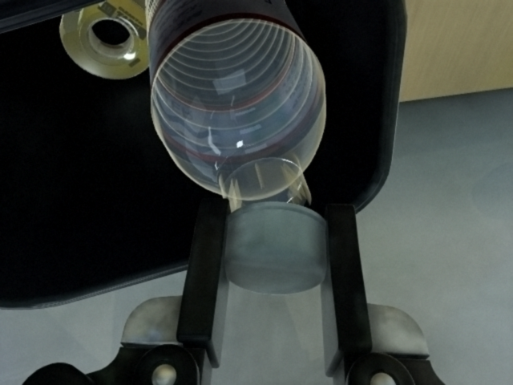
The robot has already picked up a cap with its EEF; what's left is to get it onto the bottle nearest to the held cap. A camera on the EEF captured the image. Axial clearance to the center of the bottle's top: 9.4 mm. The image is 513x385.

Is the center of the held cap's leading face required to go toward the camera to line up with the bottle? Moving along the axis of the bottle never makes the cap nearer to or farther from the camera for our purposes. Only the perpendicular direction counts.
no
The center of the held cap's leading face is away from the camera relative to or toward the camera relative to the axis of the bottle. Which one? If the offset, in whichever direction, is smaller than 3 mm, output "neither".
neither
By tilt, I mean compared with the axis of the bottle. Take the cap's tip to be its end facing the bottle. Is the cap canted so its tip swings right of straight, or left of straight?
Right
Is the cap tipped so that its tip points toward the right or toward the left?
Its tip points toward the right.
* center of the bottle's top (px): (269, 209)
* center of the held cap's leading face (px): (275, 233)
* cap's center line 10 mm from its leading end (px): (274, 266)
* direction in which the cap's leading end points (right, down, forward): [0.06, -0.79, 0.61]
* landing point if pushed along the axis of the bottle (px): (267, 206)
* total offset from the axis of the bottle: 2 mm
